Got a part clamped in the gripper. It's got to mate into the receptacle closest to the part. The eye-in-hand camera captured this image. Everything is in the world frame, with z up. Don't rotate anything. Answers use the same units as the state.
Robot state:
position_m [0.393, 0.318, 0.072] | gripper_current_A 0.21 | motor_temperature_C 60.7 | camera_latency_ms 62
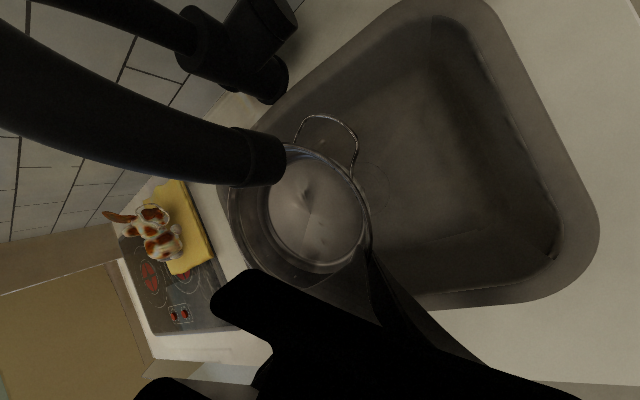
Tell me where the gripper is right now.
[0.393, 0.318, 0.072]
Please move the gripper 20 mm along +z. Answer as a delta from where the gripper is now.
[0.000, 0.000, 0.020]
